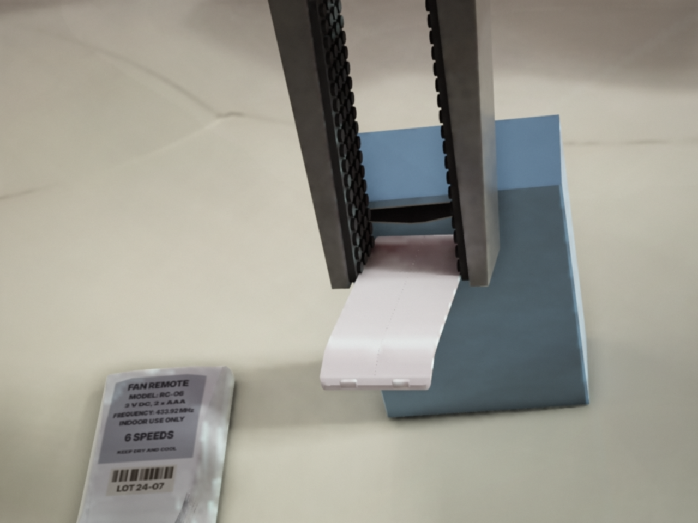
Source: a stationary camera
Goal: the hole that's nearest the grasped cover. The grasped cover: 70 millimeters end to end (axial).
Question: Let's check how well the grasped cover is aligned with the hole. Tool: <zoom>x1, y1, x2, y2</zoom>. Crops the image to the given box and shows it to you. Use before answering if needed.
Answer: <zoom>210, 103, 630, 523</zoom>
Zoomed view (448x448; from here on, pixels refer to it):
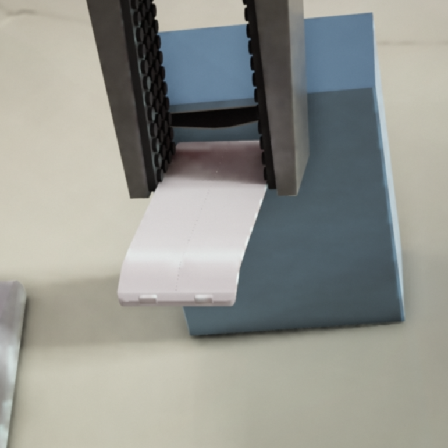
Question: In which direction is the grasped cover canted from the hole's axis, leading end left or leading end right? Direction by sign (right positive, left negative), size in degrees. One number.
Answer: 9
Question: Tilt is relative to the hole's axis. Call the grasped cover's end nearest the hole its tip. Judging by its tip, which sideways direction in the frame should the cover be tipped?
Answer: Left
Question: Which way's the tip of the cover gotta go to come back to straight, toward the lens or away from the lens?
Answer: Toward
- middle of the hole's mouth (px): [220, 118]
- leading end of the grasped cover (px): [230, 144]
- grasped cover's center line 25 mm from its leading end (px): [212, 193]
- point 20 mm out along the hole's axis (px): [217, 178]
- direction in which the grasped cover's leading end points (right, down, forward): [0.20, -0.46, 0.87]
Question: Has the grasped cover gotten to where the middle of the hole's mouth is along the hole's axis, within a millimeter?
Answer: no
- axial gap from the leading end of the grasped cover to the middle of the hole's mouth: 9.0 mm
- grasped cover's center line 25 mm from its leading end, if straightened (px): [227, 222]
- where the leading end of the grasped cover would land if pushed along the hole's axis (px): [231, 118]
